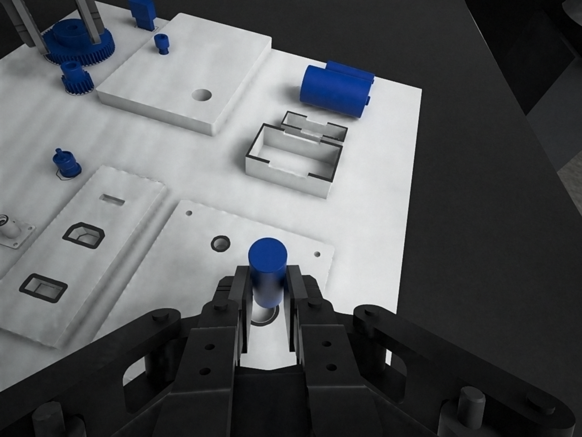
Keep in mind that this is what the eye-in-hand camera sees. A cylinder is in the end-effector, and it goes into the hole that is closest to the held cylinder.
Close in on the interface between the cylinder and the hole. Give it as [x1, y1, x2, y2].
[200, 230, 320, 350]
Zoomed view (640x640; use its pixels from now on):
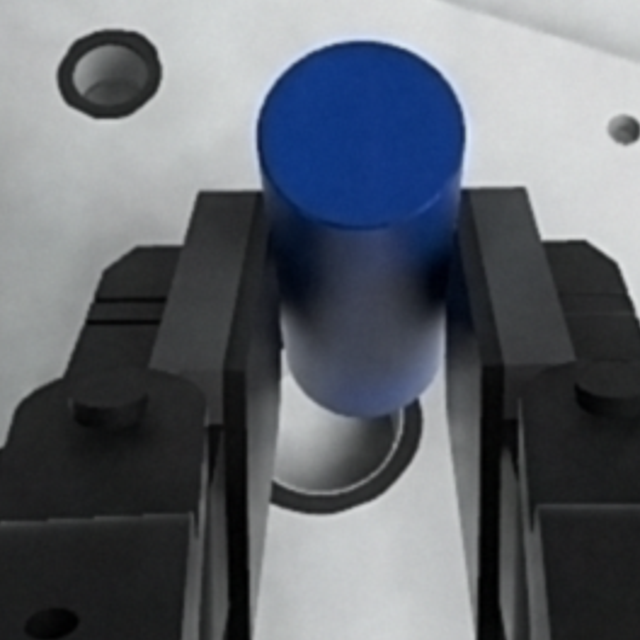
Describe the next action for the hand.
Tilt the cylinder's upper end 3° right and 3° away from the camera, pivoting on its bottom. Move the cylinder 3.5 mm left and 1.0 mm toward the camera. Then push it straight in.
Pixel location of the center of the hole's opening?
(322, 414)
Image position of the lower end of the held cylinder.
(364, 340)
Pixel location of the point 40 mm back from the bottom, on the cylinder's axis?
(362, 178)
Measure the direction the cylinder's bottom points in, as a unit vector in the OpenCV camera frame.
[-0.05, 0.52, 0.85]
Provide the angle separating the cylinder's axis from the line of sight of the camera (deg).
19°
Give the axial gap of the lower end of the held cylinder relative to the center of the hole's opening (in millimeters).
19.9 mm
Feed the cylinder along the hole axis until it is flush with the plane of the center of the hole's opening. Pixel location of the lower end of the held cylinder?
(355, 408)
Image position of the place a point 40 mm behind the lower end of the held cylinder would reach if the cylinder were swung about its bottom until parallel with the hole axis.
(390, 155)
